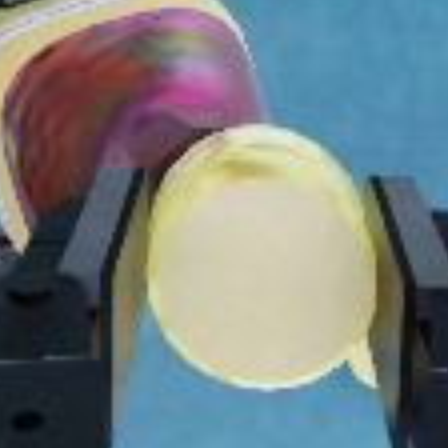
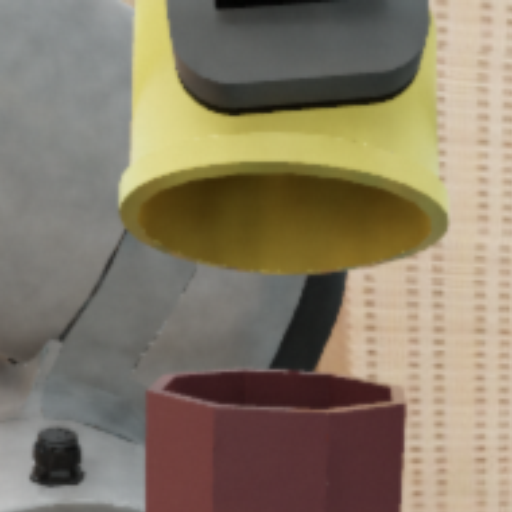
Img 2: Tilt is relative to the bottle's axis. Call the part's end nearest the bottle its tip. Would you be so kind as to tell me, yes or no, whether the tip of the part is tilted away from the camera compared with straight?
No
